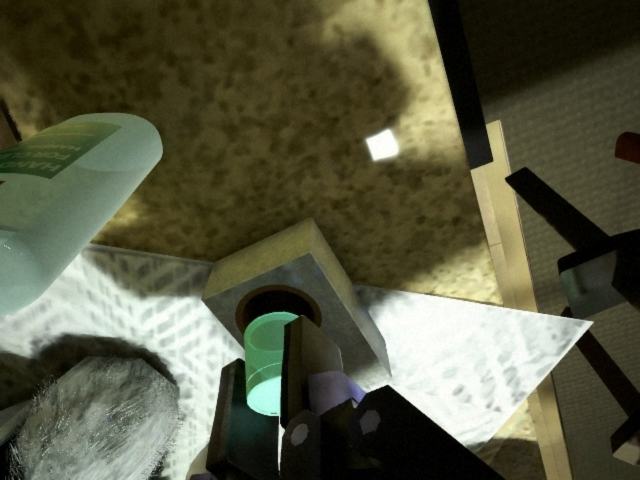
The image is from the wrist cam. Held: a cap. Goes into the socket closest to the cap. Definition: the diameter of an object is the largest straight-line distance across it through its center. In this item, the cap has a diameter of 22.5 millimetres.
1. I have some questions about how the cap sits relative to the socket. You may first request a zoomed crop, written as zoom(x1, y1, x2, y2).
zoom(190, 250, 380, 440)
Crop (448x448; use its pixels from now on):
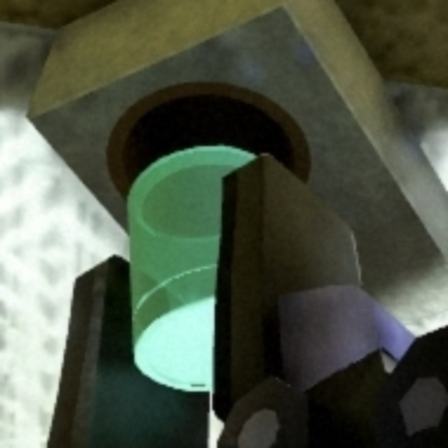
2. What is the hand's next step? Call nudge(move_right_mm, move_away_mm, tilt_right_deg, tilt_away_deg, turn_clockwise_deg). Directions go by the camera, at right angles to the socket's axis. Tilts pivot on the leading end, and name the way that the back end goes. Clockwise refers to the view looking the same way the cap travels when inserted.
nudge(0.4, 3.8, -11, -6, 0)
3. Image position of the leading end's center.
(202, 194)
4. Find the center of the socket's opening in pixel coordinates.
(209, 163)
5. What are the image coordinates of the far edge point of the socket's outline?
(201, 225)
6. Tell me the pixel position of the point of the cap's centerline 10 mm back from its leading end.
(209, 249)
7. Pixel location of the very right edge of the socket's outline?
(294, 171)
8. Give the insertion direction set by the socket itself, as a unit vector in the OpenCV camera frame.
[-0.01, -0.52, 0.86]
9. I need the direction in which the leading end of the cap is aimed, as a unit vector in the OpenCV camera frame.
[-0.17, -0.62, 0.77]
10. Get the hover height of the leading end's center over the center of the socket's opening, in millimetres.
11
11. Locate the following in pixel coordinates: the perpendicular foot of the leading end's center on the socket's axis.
(203, 212)
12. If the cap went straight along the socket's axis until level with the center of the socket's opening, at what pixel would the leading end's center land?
(208, 145)
